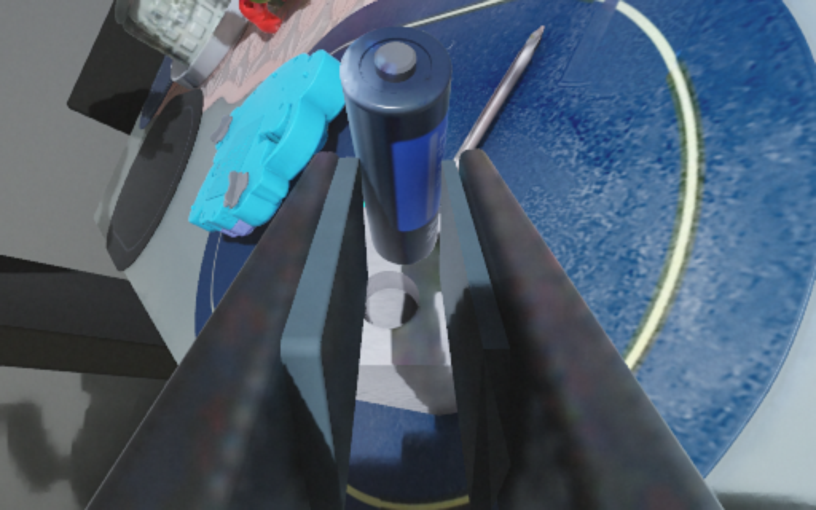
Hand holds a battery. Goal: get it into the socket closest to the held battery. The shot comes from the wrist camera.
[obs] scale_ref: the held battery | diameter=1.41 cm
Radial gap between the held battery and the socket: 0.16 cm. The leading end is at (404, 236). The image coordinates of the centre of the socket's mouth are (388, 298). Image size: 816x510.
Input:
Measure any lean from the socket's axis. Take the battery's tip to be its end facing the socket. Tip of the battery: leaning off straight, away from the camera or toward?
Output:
Away
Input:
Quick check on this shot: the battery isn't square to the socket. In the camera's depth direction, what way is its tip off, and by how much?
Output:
Away from the camera, 5.5°
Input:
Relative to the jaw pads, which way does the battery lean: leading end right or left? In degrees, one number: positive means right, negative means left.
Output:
0.7
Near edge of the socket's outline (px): (390, 328)
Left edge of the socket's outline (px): (356, 302)
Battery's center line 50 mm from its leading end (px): (394, 57)
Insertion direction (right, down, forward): [0.02, 0.48, 0.87]
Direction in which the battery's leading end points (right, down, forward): [0.02, 0.40, 0.92]
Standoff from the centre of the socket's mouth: 0.033 m
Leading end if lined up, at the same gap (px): (379, 236)
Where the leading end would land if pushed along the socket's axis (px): (407, 298)
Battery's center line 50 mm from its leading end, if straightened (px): (392, 30)
